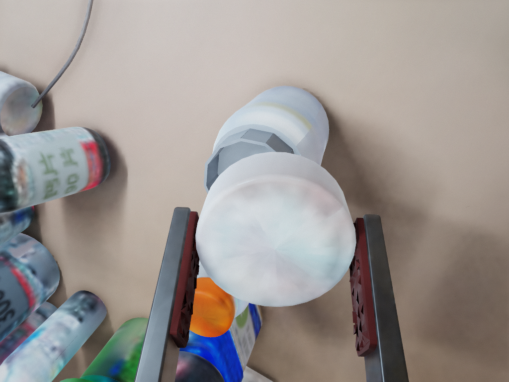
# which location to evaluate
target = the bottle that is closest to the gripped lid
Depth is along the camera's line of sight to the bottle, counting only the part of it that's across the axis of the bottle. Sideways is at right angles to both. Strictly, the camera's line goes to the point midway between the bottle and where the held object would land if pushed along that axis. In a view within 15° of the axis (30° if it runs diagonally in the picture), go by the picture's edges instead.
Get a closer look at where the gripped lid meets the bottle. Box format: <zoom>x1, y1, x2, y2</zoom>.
<zoom>150, 50, 460, 360</zoom>
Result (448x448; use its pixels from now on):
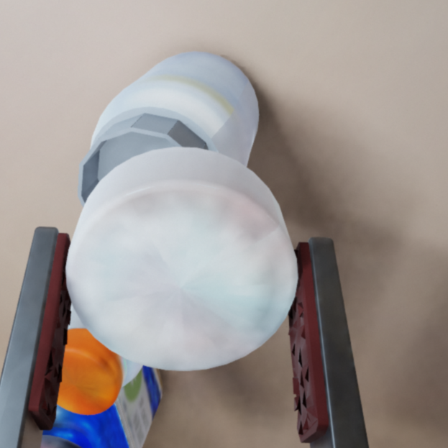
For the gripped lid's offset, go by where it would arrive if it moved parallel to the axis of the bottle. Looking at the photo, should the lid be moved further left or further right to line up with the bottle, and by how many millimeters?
Further left, 16.3 mm
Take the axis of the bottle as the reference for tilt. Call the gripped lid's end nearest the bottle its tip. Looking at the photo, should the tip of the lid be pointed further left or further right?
It should be pointed further right.
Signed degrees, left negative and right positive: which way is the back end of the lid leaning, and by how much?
+12°
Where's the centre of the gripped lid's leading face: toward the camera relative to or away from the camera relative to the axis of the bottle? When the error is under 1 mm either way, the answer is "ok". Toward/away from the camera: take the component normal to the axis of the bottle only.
toward
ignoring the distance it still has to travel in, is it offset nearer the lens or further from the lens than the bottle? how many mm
nearer the lens, 16.4 mm
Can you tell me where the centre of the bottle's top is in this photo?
(141, 194)
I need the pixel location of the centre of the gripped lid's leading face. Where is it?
(180, 240)
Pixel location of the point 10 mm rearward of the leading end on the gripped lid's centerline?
(180, 262)
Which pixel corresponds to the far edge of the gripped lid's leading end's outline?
(137, 311)
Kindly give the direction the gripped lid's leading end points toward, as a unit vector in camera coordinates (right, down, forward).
[0.05, -0.47, 0.88]
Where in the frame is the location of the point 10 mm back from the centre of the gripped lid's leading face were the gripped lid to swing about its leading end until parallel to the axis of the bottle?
(171, 259)
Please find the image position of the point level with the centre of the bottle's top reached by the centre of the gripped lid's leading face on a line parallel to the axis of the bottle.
(207, 180)
